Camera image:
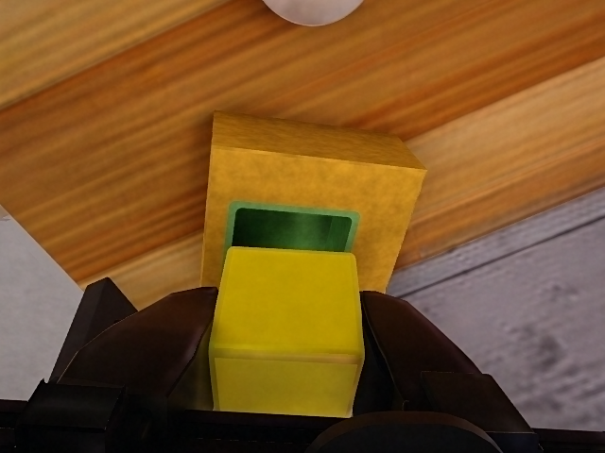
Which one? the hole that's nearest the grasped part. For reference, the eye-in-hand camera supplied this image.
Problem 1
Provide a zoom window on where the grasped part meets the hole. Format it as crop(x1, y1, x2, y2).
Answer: crop(100, 80, 430, 410)
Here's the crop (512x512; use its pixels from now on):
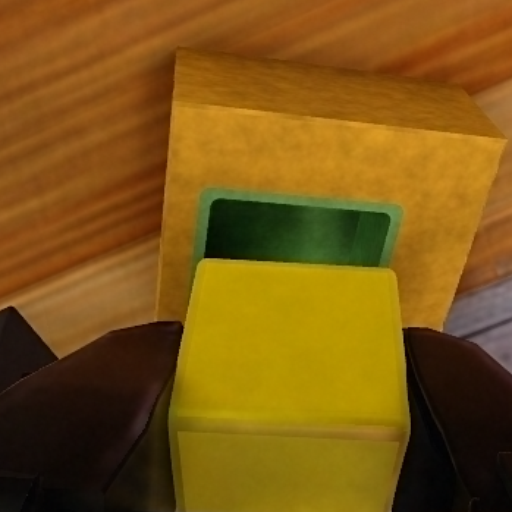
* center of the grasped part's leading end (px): (293, 322)
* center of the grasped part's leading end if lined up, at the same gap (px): (300, 332)

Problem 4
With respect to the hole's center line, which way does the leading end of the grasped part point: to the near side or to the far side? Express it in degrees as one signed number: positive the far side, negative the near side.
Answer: -7

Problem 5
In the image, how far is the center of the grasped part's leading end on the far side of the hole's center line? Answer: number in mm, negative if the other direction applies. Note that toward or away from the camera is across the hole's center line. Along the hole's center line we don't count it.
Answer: -2.4
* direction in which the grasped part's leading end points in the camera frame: [0.02, -0.64, 0.77]

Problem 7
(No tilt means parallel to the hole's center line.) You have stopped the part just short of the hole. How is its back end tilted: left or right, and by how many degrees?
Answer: Left, 10°

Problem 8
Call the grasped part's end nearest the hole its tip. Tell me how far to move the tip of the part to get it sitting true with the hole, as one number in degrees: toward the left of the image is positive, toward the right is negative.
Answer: 10°
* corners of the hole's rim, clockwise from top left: (211, 197), (392, 213), (356, 347), (193, 340)
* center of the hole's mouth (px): (290, 278)
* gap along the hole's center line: 15.4 mm

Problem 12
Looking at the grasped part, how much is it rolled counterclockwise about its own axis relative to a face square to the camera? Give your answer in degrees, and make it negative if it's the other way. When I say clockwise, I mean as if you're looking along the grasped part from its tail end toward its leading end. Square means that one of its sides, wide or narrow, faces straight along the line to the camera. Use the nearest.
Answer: 0

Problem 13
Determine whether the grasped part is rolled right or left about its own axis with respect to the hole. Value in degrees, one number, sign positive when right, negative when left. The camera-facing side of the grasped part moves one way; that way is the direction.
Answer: -7

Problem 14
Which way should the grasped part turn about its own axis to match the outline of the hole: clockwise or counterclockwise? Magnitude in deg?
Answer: 7 degrees clockwise
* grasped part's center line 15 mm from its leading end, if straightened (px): (306, 387)
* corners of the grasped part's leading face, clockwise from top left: (198, 252), (396, 263), (374, 382), (205, 373)
